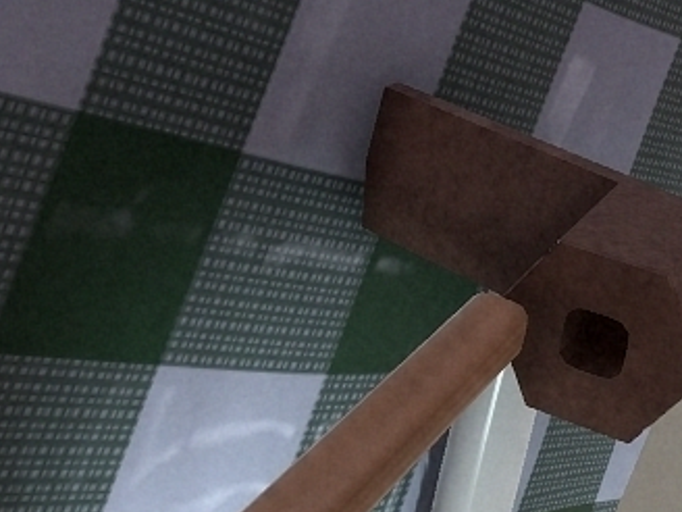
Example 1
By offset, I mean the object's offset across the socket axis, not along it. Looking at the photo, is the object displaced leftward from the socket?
Yes
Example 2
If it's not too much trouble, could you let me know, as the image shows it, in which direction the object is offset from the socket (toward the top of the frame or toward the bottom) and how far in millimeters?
Toward the top of the frame, 3 mm
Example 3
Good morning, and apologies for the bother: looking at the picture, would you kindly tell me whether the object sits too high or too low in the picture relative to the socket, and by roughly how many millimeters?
Too high, by 3 mm
